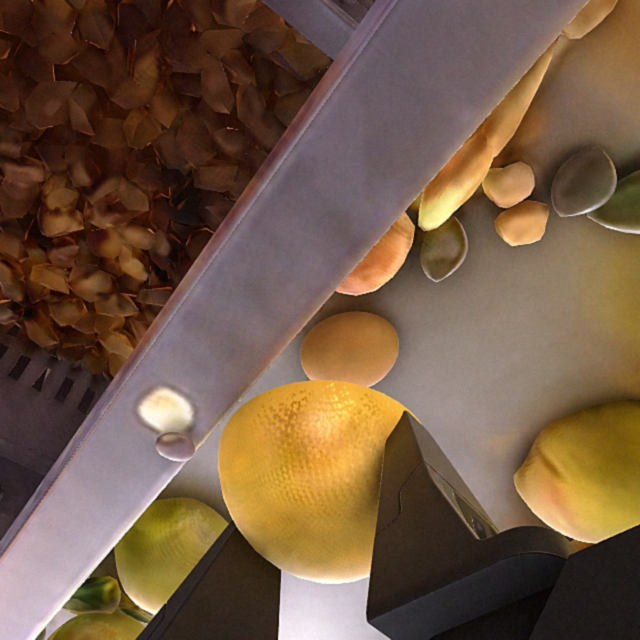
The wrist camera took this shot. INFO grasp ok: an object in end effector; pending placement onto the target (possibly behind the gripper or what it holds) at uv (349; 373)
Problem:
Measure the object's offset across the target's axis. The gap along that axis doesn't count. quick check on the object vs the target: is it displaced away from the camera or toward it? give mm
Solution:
away from the camera, 3.7 mm

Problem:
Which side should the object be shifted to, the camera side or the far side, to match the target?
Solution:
The camera side, 3.7 mm.

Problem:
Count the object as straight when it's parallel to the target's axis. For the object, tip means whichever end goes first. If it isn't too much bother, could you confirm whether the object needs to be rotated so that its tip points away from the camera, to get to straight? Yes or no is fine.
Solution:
Yes

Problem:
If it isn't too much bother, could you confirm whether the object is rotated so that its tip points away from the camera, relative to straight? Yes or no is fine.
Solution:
No

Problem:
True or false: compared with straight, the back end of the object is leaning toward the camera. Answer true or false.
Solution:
false

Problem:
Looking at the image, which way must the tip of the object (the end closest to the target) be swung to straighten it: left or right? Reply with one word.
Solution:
right

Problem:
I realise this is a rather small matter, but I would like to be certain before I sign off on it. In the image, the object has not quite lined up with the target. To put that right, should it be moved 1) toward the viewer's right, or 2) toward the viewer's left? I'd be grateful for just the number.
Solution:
1

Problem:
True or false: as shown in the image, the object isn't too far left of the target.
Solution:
False
